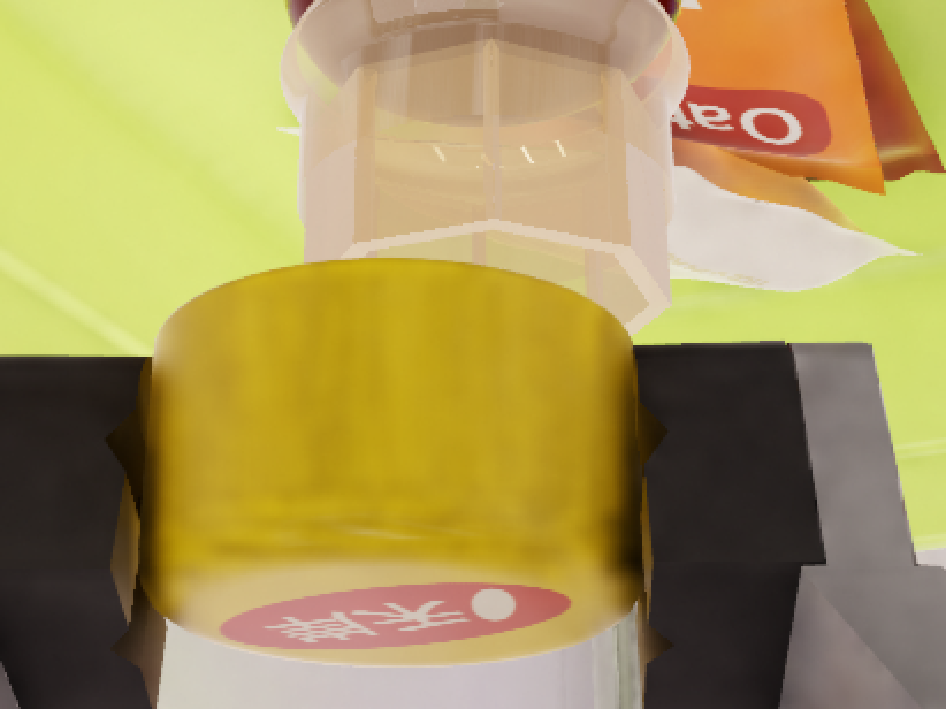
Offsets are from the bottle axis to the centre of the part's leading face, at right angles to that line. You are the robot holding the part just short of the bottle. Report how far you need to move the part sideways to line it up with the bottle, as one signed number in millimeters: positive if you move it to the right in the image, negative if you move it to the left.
+6.4 mm
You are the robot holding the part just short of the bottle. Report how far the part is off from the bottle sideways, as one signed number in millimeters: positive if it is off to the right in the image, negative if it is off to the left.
-6.4 mm
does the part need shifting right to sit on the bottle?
yes
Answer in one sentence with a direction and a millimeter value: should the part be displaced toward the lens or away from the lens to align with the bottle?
It should be displaced 7.1 mm away from the lens.
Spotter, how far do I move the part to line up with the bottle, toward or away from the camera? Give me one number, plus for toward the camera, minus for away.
-7.1 mm
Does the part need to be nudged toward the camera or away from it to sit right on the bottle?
Away from it
